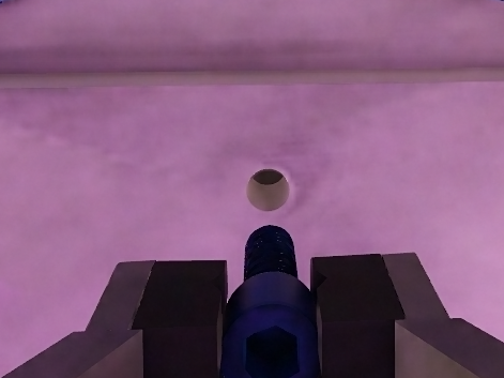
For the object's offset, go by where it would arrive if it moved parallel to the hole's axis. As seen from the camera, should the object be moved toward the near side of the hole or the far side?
far

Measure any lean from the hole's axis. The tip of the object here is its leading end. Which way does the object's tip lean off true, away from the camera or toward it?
Away
